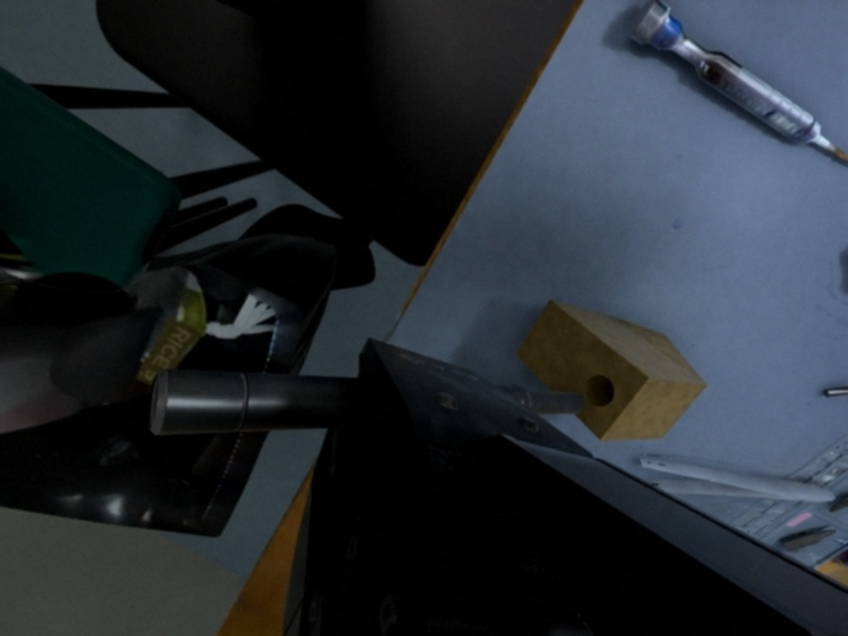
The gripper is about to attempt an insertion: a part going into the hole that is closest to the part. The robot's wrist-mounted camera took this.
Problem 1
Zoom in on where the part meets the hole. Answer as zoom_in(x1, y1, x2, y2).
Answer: zoom_in(490, 330, 660, 500)
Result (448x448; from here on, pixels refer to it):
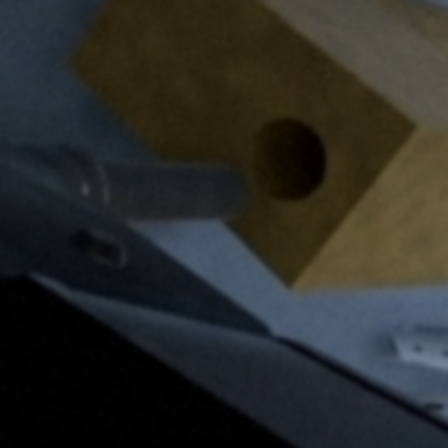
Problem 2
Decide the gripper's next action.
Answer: Move the part 5 mm up in the image and 1 mm away from the camera. Then guide it straight in.
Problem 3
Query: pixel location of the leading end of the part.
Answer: (231, 192)
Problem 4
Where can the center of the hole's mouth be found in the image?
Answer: (286, 159)
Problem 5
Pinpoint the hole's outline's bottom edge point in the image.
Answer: (286, 202)
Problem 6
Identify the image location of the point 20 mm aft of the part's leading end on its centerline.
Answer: (132, 192)
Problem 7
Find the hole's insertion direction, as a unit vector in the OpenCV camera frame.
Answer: [0.79, 0.14, 0.60]
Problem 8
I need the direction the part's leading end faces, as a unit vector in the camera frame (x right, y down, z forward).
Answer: [0.78, 0.12, 0.62]
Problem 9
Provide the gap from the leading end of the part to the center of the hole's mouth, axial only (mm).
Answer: 14 mm
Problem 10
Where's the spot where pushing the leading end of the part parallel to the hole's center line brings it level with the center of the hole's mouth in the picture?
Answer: (291, 195)
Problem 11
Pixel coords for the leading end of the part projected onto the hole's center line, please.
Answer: (226, 154)
